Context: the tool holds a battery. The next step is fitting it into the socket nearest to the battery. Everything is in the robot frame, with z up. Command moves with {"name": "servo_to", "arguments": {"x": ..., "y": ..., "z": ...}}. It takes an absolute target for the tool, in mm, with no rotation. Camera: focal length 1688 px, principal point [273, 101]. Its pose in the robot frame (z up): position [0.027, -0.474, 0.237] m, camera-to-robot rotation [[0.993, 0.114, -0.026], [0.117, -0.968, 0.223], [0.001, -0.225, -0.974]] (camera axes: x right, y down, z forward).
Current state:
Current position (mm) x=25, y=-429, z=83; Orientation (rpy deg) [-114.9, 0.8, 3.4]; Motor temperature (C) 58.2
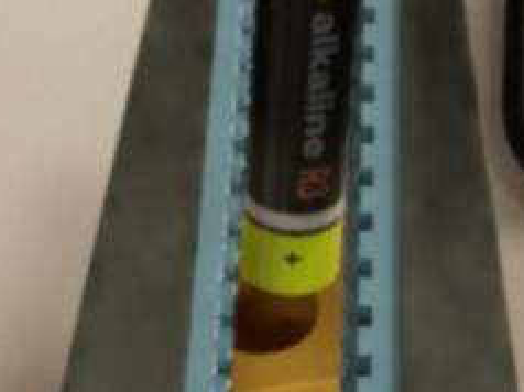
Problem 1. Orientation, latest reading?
[-114.9, 0.8, 3.4]
